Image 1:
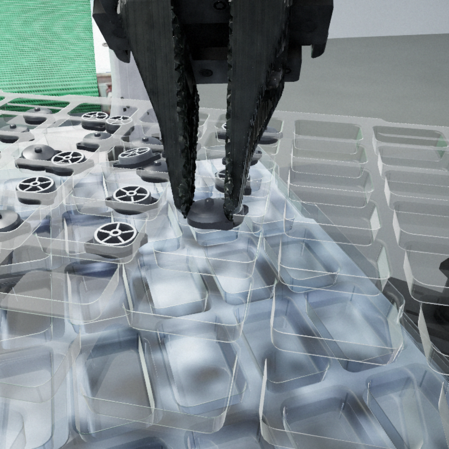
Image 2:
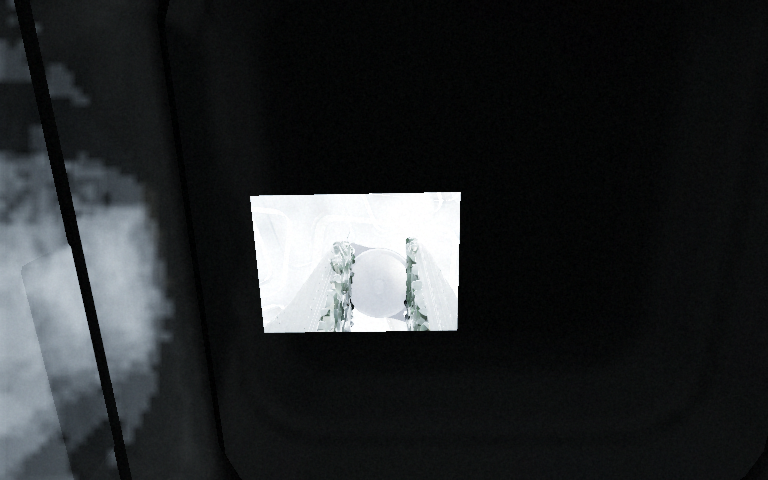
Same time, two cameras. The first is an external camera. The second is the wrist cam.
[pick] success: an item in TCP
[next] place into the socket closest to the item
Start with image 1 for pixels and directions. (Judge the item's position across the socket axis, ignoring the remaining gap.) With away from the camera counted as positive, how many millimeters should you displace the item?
-4 mm
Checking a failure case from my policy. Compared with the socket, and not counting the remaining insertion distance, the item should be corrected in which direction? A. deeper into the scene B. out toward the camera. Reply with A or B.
B
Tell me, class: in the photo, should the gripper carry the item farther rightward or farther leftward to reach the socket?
It should carry it farther leftward.
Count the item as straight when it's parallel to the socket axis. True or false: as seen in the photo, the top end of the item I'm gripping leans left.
True
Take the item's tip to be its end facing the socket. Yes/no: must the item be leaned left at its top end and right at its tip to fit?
no
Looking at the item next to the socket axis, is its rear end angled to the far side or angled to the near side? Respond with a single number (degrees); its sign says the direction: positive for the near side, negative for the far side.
-8
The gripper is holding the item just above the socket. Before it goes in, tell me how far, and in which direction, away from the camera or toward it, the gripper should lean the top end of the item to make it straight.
8 degrees, toward the camera
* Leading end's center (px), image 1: (210, 219)
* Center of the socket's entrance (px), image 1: (208, 236)
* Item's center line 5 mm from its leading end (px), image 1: (209, 208)
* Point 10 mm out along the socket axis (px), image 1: (208, 216)
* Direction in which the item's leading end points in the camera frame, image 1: [0.05, 0.91, 0.42]
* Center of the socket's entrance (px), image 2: (382, 264)
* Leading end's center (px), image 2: (379, 281)
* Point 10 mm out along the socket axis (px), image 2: (379, 265)
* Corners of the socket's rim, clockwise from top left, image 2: (315, 211), (460, 226), (451, 319), (305, 303)
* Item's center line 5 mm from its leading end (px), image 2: (379, 284)
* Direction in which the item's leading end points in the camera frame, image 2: [0.00, -0.09, 1.00]
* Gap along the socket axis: 6 mm
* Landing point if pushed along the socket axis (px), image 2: (381, 280)
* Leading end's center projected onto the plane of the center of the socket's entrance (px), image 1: (210, 231)
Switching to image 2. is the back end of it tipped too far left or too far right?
right
